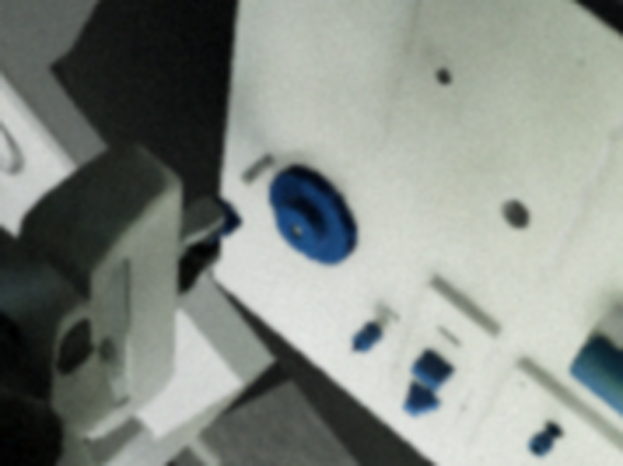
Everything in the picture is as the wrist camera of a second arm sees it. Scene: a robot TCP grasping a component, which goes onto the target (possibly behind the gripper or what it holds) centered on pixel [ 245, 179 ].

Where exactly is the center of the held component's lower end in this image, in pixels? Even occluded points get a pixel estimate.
(227, 212)
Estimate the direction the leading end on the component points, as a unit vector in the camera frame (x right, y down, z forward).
[0.65, -0.66, 0.37]
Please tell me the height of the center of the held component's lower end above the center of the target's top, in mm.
20 mm
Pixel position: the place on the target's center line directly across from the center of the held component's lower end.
(221, 197)
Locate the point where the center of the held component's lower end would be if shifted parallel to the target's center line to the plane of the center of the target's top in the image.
(250, 193)
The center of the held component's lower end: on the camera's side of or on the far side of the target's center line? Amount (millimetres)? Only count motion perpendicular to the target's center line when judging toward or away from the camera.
Unclear from this view: somewhere between 1 mm to the far side and 17 mm to the far side. I'd look again from closer, or from another side.
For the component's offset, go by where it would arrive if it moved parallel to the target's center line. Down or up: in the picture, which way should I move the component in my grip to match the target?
up
